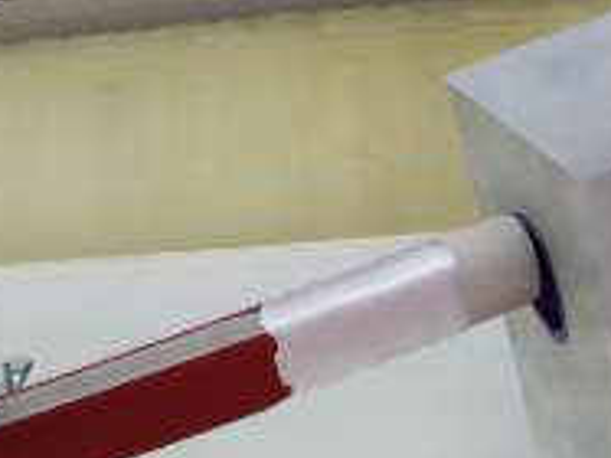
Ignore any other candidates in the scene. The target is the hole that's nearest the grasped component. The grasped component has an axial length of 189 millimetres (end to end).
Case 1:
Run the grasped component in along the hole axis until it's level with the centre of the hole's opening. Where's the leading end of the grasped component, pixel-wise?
(531, 249)

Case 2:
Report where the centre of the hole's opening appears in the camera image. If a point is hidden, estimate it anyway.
(534, 274)

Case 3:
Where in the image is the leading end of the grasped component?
(524, 252)

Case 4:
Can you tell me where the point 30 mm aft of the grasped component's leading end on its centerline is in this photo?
(119, 403)

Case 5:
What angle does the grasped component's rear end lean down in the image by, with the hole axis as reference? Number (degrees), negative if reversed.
-1

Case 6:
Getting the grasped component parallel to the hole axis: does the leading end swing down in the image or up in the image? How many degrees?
Up, 1 deg

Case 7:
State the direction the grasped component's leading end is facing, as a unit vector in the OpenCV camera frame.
[0.93, -0.33, 0.17]

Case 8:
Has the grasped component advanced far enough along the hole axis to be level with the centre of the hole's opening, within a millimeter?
Yes

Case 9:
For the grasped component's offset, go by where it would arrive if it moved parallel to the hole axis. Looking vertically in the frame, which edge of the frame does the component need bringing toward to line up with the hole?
The bottom edge

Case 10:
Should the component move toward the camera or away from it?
away

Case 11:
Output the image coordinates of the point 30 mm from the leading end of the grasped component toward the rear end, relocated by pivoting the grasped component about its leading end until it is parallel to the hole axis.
(123, 411)
